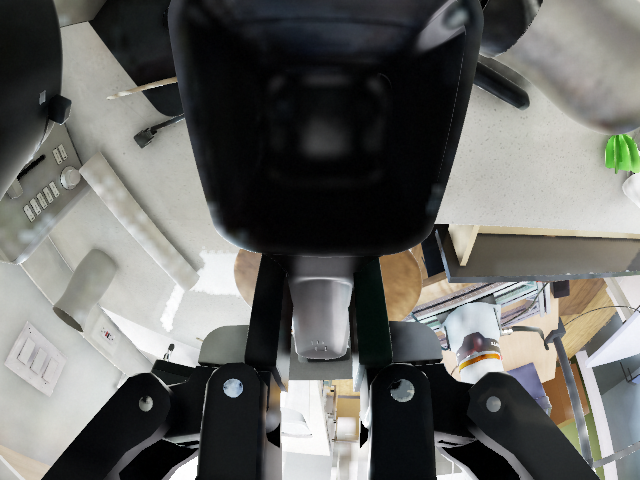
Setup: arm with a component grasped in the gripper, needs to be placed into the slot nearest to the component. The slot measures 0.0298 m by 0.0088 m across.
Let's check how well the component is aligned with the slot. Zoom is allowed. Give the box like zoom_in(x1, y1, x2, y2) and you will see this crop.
zoom_in(180, 200, 440, 460)
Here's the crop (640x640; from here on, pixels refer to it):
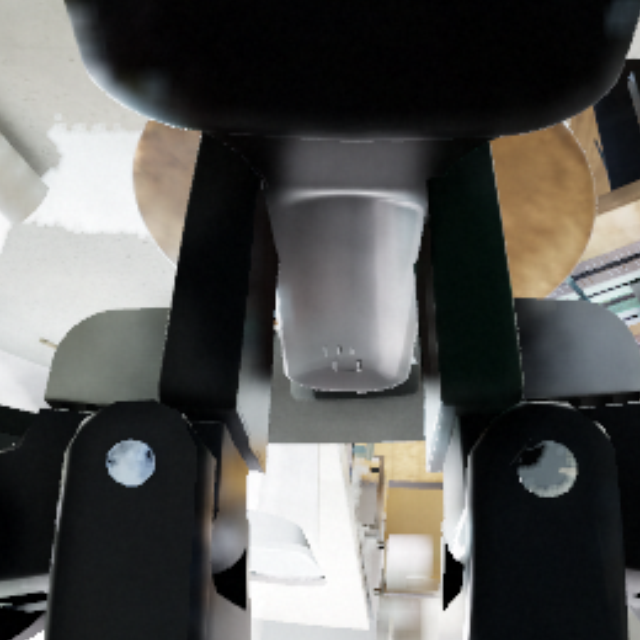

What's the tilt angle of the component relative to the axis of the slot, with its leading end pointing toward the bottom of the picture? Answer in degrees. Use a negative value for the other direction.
14

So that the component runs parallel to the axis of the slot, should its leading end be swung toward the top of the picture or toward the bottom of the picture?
Up

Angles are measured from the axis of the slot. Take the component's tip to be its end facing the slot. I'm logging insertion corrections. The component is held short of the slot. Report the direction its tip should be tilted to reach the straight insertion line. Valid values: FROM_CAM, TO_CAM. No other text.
TO_CAM

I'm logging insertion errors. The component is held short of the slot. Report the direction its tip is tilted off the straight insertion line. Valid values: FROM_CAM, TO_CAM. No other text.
FROM_CAM

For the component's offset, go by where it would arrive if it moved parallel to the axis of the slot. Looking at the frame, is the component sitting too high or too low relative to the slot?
Too low

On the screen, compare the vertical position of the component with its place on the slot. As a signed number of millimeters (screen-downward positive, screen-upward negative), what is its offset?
+1.3 mm

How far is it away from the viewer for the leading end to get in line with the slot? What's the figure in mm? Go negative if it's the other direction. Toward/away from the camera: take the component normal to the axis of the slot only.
0.8

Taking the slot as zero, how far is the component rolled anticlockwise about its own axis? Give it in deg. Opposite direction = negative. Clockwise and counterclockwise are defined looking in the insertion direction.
-1

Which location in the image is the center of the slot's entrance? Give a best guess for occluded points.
(352, 379)

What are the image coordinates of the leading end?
(346, 384)

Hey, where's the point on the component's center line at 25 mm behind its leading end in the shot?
(347, 352)

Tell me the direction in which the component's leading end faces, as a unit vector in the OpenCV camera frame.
[-0.01, 0.59, 0.81]

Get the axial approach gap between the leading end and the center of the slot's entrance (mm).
6.9

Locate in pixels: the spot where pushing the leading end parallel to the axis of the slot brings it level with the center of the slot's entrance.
(355, 386)

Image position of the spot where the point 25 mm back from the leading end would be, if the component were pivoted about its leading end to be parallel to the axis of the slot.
(306, 377)

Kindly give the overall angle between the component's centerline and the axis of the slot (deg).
20
